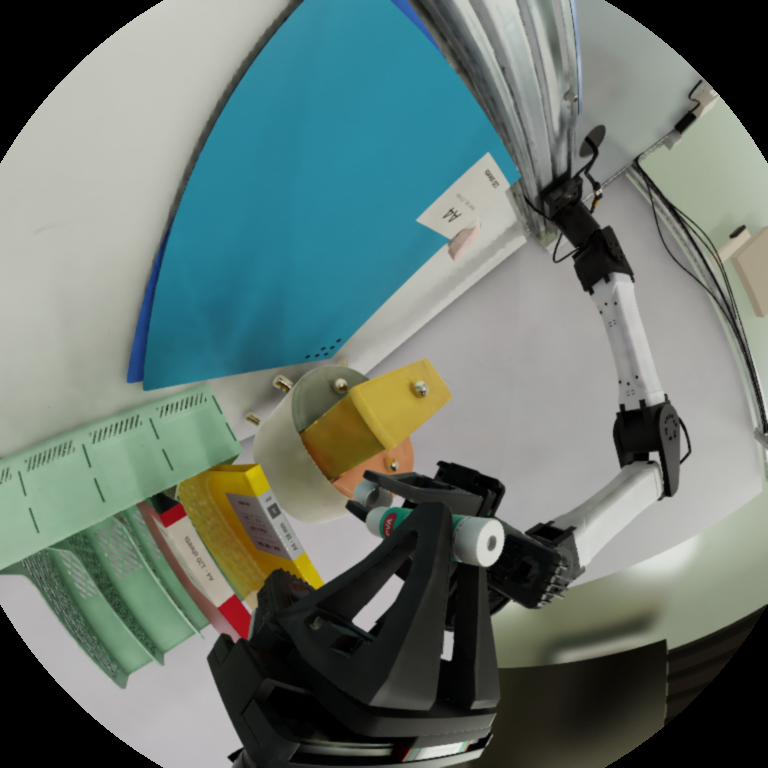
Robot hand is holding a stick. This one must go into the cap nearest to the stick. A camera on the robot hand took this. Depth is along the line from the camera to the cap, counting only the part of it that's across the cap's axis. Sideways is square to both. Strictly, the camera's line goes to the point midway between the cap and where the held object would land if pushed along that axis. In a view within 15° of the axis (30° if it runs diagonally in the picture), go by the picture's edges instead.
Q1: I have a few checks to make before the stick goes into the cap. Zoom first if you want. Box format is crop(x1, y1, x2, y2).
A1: crop(330, 490, 430, 590)
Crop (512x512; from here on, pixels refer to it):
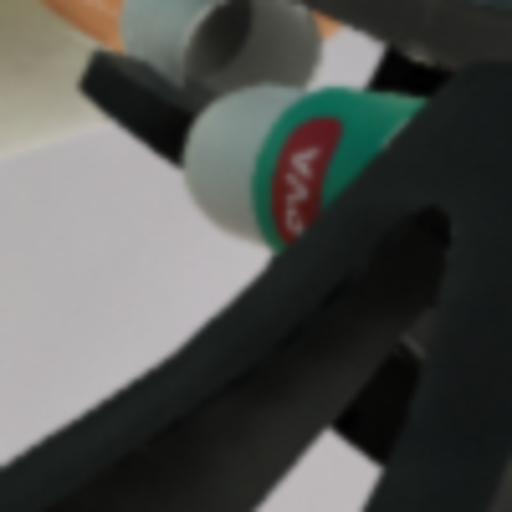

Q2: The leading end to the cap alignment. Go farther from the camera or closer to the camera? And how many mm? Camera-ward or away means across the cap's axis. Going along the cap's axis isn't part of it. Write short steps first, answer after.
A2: Leading end at (240, 158), cap at (250, 61)
Gap along the axis ≈ 18.5 mm
Pushed straight in, it lands at (176, 104)
Its miss has a component of 30.4 px closer to the camera
Scale that way ≈ 7.2 px/mm
Offset = 30.4 / 7.2 = 4.2 mm
Final answer: 4.2 mm farther

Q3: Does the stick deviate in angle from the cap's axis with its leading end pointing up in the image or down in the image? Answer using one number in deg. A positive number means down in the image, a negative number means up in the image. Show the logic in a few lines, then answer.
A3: Leading end at (240, 158)
10 mm back along its center line: (295, 171)
If it were straight, that would be at (280, 191)
The difference has a component of 24.4 px up in the image
At about 9.53 px/mm, that's 24.4 / 9.53 = 2.6 mm
Its back end leans asin(2.6 / 10) = 15° that way, so its leading end points down in the image
Final answer: 15
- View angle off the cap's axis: 31°
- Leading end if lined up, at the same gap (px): (320, 110)
